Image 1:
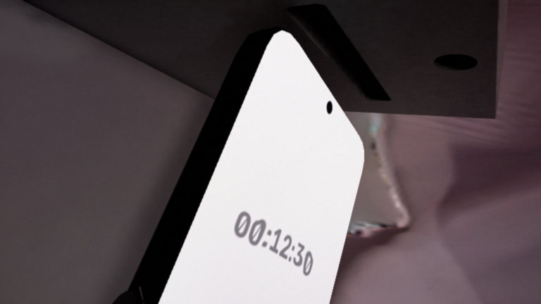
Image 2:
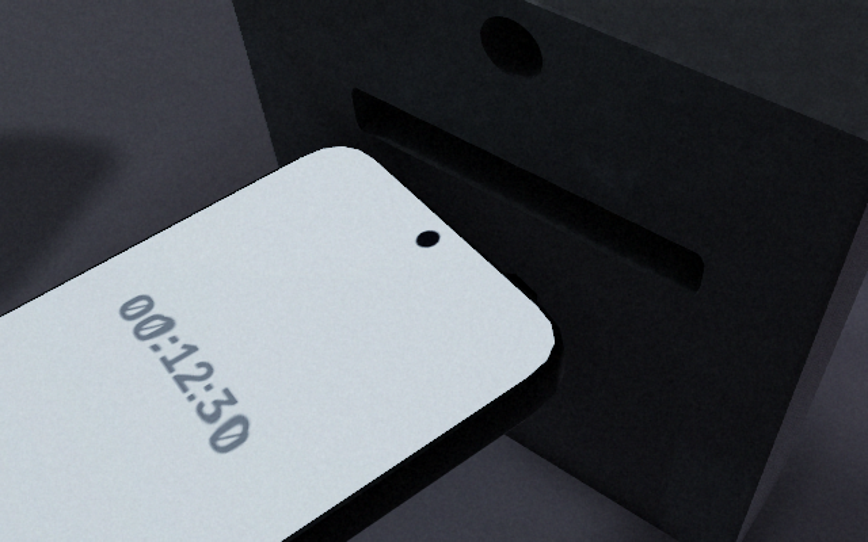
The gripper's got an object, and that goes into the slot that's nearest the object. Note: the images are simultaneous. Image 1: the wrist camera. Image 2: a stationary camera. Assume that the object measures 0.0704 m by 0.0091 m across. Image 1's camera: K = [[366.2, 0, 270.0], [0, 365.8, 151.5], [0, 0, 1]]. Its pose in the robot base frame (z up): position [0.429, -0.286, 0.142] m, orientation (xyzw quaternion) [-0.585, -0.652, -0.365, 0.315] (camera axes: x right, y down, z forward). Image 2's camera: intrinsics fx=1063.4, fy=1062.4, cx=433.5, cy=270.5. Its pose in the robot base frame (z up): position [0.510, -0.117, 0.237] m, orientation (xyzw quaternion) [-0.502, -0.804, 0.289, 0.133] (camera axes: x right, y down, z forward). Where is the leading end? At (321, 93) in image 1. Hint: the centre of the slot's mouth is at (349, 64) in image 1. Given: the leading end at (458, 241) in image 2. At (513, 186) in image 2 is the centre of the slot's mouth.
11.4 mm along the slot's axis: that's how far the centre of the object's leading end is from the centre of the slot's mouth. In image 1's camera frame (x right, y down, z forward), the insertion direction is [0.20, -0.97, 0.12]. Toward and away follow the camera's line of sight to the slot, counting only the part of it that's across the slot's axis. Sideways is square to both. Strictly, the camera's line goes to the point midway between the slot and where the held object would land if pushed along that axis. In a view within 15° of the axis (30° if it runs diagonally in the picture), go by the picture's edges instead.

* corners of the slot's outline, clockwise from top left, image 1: (282, 7), (323, 2), (392, 101), (364, 100)
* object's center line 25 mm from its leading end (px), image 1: (299, 160)
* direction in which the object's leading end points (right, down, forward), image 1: [0.32, -0.87, 0.38]
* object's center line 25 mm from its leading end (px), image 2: (339, 312)
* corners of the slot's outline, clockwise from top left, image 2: (349, 84), (706, 257), (697, 299), (357, 128)
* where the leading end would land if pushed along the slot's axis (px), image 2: (495, 200)
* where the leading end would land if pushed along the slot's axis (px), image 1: (327, 60)
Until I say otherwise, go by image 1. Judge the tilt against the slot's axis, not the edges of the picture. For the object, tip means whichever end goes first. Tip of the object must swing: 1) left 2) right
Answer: 1
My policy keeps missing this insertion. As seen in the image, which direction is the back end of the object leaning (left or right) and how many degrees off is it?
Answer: Left, 6 degrees
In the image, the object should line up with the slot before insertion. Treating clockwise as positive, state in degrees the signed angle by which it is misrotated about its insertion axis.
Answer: -6°
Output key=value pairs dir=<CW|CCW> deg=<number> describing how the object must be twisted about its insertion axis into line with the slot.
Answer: dir=CW deg=6
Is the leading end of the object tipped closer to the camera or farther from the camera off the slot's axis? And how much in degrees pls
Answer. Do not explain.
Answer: 17° farther
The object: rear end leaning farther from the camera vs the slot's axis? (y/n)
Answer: no
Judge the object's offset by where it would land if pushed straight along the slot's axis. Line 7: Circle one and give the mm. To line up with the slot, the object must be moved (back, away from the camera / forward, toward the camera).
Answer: Back, away from the camera, 1 mm
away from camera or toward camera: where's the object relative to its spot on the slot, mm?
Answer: toward camera, 1 mm
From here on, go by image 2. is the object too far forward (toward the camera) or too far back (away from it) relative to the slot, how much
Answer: too far back, 7 mm
